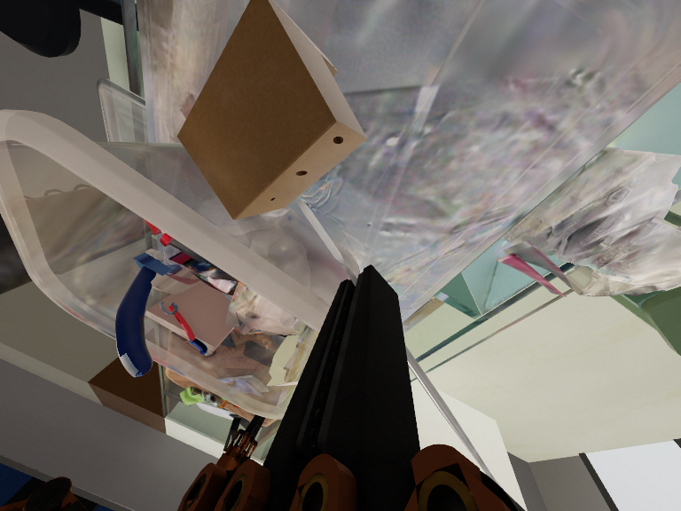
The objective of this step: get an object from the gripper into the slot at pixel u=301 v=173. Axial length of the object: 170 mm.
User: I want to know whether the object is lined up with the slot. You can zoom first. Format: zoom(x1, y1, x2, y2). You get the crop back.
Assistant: zoom(230, 140, 360, 270)
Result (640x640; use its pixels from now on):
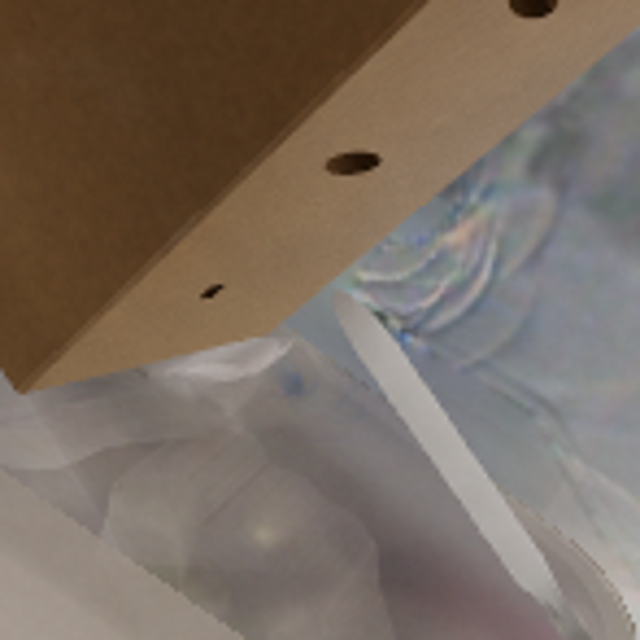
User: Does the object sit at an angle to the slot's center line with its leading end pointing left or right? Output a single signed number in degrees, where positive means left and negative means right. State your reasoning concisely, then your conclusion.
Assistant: Leading end at (339, 292)
30 mm back along its center line: (522, 558)
If it were straight, that would be at (508, 566)
The difference has a component of 17.1 px right
At about 10.54 px/mm, that's 17.1 / 10.54 = 1.6 mm
Its tail end leans asin(1.6 / 30) = 3° that way, so its leading end points left
Final answer: 3
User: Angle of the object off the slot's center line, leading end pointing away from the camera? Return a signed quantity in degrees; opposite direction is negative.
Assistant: 7
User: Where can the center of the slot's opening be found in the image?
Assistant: (353, 163)
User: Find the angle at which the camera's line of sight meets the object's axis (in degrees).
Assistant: 71
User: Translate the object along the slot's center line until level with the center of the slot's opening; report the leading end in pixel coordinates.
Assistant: (289, 211)
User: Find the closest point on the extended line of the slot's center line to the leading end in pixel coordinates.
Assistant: (404, 246)
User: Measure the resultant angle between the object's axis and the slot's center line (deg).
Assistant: 8
